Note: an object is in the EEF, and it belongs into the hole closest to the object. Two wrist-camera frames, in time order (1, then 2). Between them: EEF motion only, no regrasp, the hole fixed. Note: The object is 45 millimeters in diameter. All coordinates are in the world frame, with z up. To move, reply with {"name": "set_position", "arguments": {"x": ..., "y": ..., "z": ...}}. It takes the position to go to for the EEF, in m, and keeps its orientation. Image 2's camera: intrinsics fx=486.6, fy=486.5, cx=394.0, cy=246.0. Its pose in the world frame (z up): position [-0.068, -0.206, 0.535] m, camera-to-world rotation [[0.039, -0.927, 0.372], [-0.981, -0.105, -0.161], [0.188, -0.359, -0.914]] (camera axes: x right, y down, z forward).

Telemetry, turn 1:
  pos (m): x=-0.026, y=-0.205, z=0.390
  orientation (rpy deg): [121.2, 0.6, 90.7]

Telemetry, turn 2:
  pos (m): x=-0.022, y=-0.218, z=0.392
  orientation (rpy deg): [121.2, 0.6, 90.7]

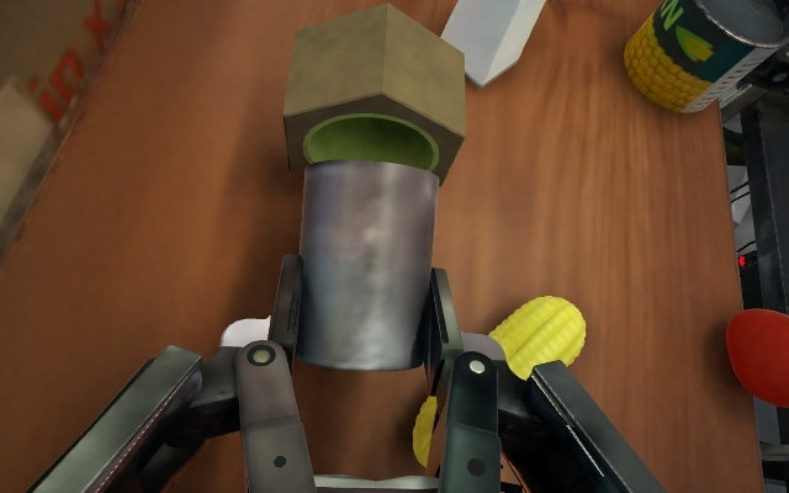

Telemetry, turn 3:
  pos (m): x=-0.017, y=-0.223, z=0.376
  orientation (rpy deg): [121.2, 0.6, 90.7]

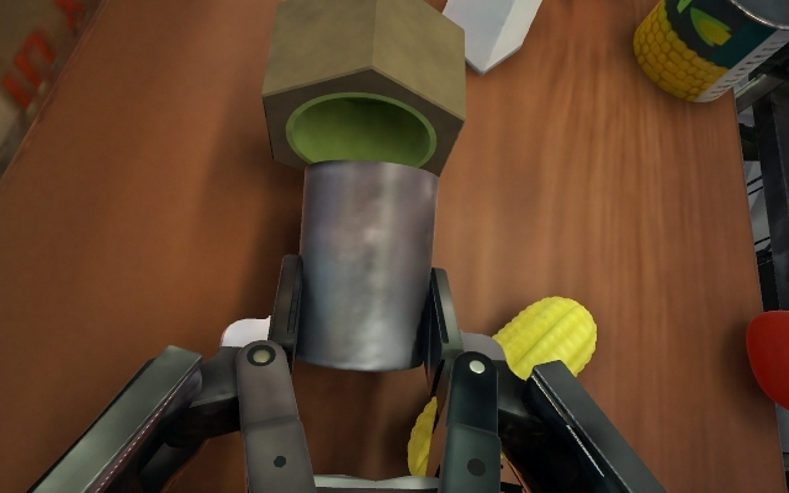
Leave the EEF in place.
{"name": "set_position", "arguments": {"x": -0.017, "y": -0.223, "z": 0.376}}
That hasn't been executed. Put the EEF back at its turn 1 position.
{"name": "set_position", "arguments": {"x": -0.026, "y": -0.205, "z": 0.390}}
